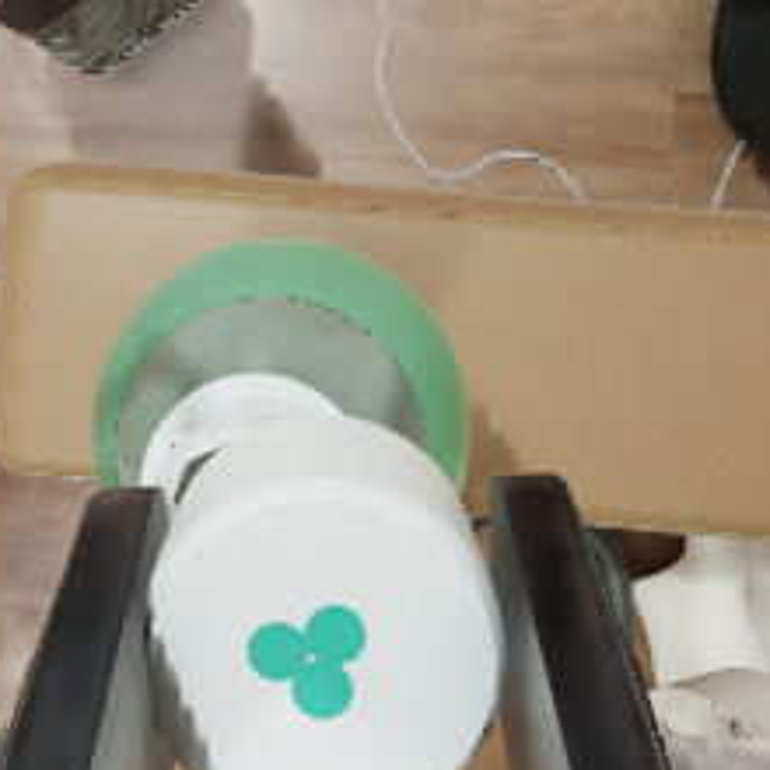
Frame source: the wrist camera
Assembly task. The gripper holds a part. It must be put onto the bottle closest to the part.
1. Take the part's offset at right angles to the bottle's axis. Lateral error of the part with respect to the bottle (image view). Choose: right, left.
Right

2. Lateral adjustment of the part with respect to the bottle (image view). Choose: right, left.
Left

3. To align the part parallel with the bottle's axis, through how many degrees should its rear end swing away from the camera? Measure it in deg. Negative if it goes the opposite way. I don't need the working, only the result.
-5

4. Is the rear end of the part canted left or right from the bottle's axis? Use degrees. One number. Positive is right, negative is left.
2

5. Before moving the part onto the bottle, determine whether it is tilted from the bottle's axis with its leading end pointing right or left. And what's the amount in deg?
left, 2 degrees

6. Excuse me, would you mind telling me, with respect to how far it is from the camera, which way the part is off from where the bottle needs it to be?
Too near the camera

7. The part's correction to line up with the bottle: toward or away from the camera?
Away

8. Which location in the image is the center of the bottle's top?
(240, 530)

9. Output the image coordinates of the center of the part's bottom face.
(320, 564)

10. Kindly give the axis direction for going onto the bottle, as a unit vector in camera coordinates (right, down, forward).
[0.05, -0.02, 1.00]

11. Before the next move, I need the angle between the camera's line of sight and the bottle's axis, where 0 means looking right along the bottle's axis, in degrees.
18 degrees

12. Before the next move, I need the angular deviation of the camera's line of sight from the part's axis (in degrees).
24 degrees

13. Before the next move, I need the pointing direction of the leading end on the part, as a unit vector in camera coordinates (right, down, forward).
[0.03, -0.12, 0.99]

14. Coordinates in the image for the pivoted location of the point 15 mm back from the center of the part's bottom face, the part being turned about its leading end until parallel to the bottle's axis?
(317, 623)

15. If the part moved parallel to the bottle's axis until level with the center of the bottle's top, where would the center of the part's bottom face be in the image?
(324, 505)

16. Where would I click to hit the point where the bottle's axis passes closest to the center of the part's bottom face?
(218, 593)
